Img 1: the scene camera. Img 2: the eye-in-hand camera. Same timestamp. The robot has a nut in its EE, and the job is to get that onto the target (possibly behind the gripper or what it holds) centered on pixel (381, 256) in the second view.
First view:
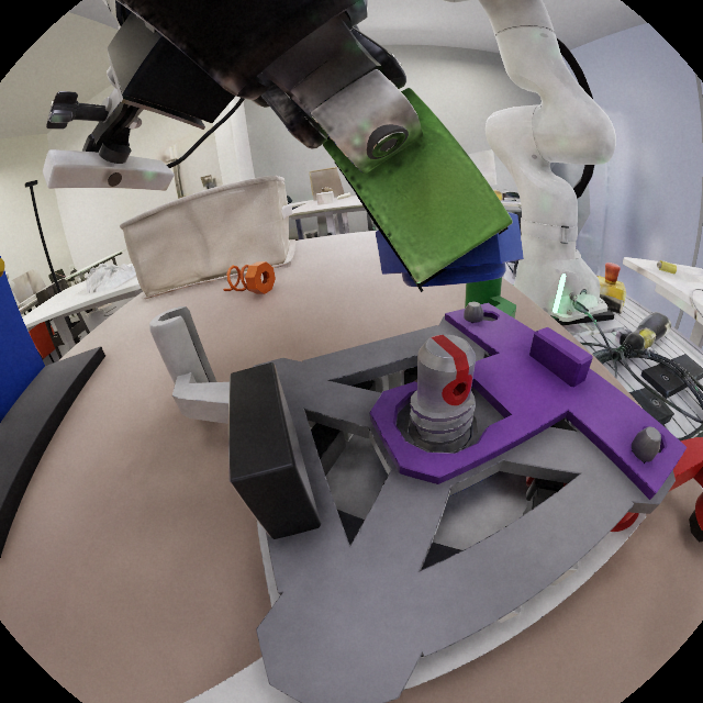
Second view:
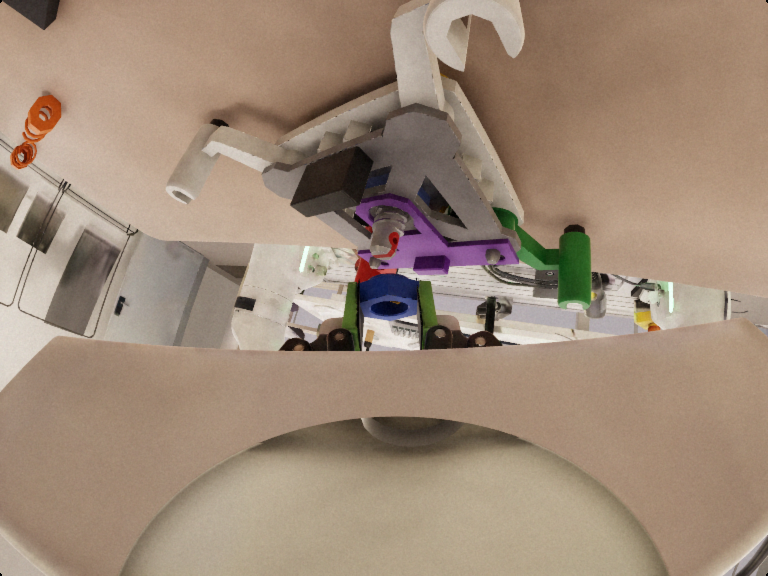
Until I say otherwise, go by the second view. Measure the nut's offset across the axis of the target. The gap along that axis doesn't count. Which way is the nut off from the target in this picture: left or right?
right
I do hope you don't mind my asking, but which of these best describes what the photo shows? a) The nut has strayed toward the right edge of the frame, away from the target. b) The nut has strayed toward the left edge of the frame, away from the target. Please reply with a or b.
a
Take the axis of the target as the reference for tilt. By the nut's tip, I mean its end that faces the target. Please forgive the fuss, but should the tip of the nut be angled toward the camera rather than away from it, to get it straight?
Yes
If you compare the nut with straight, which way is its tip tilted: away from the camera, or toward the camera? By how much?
Away from the camera, 10 degrees
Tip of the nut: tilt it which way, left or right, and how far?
14° to the right
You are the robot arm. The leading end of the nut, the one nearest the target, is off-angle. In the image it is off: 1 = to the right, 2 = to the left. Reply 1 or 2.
2
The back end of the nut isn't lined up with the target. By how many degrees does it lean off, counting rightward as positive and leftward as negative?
+14°
